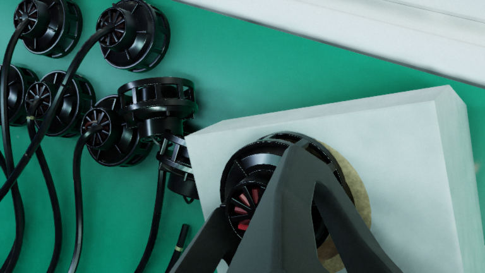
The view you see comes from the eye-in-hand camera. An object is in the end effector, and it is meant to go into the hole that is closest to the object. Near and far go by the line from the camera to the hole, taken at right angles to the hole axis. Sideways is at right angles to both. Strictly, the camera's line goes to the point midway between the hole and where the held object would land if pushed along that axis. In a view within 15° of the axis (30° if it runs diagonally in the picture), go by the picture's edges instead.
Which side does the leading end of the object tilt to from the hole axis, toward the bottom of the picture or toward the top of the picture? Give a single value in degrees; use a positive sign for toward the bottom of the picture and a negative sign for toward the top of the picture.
-1
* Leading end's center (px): (291, 187)
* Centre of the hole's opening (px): (297, 207)
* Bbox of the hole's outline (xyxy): [244, 149, 355, 263]
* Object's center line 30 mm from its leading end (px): (250, 221)
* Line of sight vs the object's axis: 30°
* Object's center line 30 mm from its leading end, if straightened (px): (249, 220)
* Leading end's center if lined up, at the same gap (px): (296, 207)
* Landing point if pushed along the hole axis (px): (292, 186)
